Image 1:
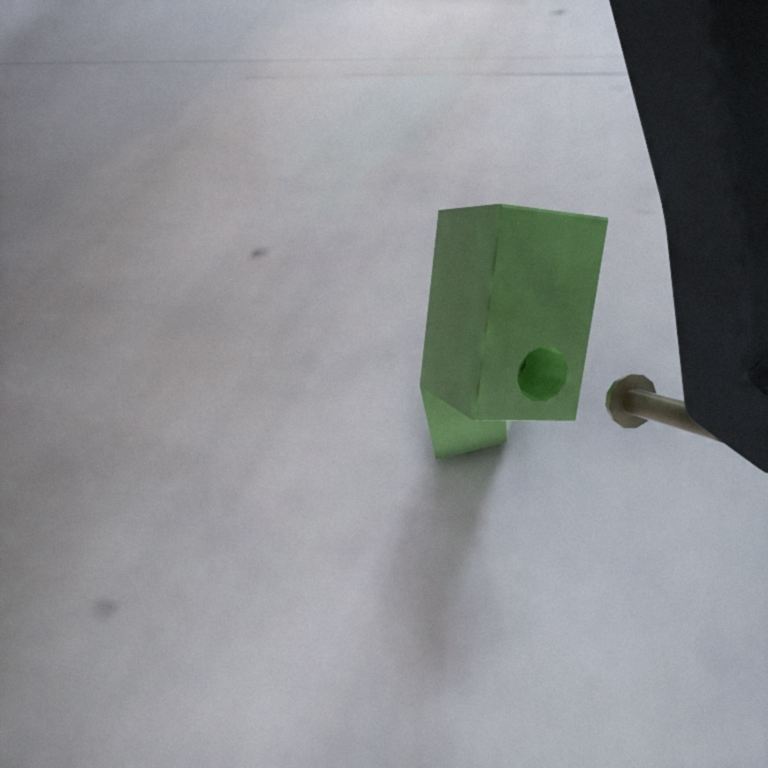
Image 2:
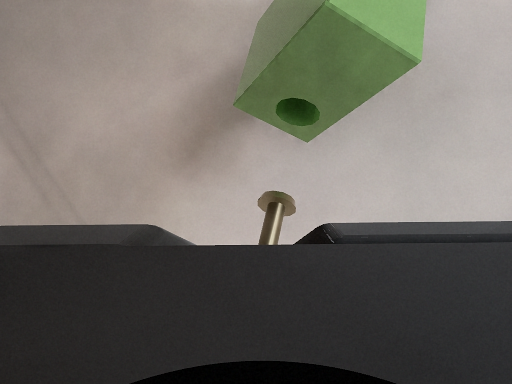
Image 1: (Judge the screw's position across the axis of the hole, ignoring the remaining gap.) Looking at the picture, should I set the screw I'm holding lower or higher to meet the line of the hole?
lower

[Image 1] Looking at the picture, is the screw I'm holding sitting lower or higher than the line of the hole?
higher

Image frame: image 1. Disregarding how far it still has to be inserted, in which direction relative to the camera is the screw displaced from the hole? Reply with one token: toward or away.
toward

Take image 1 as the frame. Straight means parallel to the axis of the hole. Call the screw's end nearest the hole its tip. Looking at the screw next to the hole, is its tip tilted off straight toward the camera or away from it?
Its tip is tilted off away from the camera.

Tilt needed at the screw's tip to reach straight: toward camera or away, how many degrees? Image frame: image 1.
Toward, 3°

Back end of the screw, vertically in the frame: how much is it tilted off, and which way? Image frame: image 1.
3°, up

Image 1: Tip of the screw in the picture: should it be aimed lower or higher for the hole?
higher
